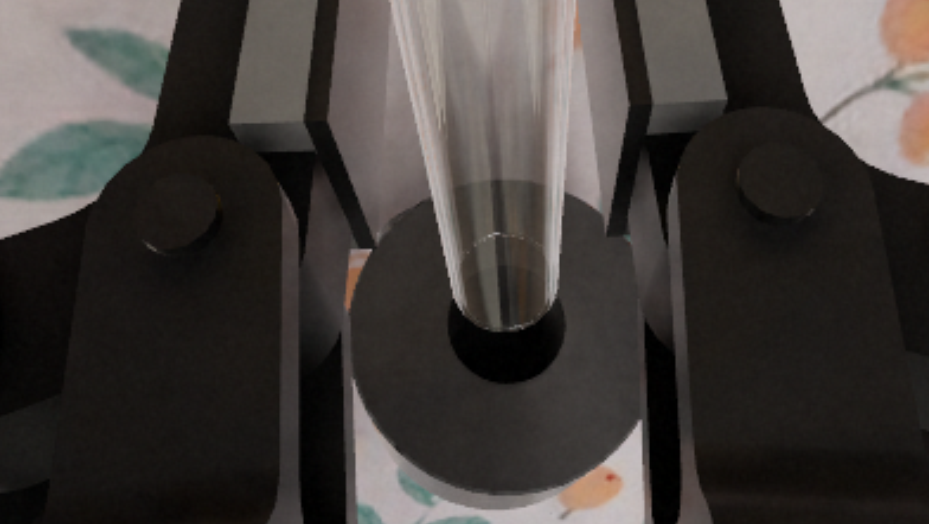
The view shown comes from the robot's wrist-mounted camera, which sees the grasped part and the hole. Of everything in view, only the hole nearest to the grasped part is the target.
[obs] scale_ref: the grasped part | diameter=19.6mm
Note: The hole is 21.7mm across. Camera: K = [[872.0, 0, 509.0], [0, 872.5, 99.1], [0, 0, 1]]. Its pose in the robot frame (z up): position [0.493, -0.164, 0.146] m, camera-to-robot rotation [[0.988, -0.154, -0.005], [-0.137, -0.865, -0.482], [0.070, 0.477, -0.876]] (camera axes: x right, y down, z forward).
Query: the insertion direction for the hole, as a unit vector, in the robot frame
[-0.14, -0.83, -0.54]
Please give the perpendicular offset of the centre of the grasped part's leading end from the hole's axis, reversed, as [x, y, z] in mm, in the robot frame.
[-0.5, -4.0, 6.2]
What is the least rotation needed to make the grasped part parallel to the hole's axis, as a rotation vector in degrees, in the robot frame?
[5, 2, -4]
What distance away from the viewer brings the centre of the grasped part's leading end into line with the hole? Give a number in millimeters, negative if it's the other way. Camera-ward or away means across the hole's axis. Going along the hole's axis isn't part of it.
-7.1
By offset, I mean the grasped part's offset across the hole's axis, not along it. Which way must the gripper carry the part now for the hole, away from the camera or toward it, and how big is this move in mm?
Toward the camera, 7.1 mm.
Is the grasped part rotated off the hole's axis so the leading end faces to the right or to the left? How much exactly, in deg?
right, 5.9°
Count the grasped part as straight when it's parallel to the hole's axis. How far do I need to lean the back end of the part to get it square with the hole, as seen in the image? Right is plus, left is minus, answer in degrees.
5.9°
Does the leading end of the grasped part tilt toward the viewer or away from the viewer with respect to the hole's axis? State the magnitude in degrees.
toward, 3.1°
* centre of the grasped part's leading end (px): (504, 280)
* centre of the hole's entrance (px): (506, 322)
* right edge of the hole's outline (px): (564, 336)
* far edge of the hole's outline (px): (519, 266)
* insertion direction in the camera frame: [-0.07, 0.48, 0.88]
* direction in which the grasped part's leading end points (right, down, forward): [0.02, 0.54, 0.84]
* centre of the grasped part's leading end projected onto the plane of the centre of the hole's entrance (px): (504, 283)
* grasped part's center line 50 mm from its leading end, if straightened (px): (527, 171)
